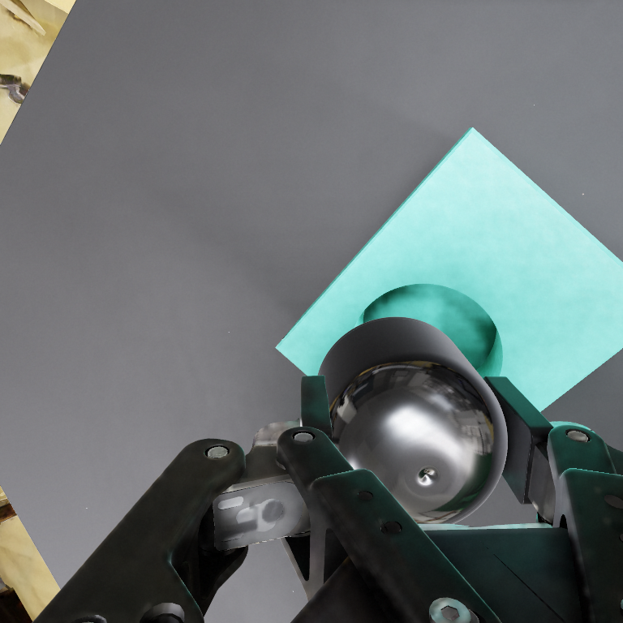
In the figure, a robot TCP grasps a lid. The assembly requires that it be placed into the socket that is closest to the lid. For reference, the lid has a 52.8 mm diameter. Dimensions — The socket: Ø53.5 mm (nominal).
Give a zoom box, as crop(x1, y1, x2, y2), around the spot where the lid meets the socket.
crop(210, 220, 540, 550)
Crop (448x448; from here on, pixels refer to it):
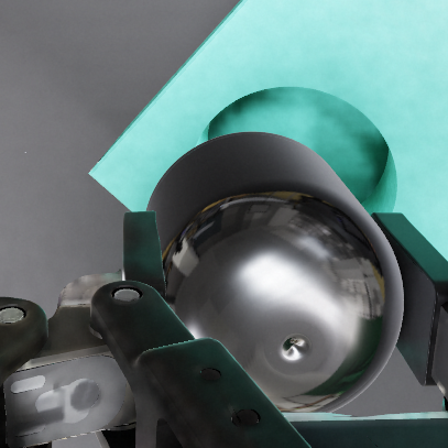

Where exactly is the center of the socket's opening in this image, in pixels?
(289, 184)

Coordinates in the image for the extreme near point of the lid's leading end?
(263, 131)

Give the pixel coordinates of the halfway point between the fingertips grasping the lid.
(256, 243)

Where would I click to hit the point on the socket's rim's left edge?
(190, 164)

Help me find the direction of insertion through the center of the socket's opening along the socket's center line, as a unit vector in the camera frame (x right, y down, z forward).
[0.25, -0.31, 0.92]

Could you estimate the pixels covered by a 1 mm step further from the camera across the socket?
3.5

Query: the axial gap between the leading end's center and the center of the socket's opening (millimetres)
12.6

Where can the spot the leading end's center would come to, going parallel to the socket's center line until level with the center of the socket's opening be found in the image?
(251, 209)

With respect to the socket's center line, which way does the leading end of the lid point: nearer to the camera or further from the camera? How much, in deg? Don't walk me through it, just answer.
5 deg further

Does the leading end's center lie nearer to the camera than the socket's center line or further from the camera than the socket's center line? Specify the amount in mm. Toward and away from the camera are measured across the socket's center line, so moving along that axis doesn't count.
9.6 mm further

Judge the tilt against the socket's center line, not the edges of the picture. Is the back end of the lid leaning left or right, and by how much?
Right, 15°

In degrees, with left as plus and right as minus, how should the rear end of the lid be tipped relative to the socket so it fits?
+15°
